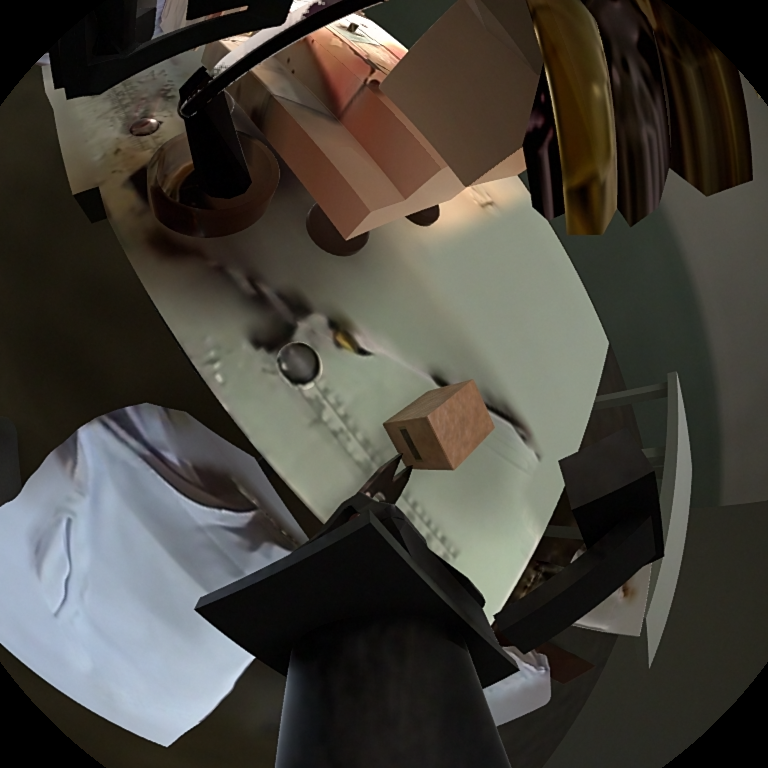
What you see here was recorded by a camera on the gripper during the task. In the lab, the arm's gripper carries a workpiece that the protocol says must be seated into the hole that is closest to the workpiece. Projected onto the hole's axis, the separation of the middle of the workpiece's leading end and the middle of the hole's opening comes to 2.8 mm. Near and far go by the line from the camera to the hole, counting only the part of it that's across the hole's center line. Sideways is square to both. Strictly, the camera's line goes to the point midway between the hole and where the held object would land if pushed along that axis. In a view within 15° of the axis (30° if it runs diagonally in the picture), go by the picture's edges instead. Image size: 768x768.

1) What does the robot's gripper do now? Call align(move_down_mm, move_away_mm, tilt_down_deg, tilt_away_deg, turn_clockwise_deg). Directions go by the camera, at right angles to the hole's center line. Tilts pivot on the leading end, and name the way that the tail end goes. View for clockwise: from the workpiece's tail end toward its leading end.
align(-5.3, -11.8, -12, 3, 3)

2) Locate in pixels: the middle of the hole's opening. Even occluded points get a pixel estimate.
(410, 444)

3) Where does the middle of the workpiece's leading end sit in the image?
(405, 459)

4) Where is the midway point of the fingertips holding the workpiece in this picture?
(367, 512)

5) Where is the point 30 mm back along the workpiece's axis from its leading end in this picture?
(380, 493)

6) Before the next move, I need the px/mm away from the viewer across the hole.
0.8

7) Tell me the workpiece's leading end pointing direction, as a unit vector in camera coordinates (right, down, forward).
[0.54, -0.55, 0.64]

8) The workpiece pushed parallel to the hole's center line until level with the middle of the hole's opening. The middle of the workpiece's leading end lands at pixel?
(408, 457)

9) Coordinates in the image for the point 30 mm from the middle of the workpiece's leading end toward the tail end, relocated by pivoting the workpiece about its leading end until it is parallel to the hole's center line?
(372, 486)

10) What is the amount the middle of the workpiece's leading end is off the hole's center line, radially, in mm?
12.9 mm

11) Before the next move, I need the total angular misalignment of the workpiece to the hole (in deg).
12 deg
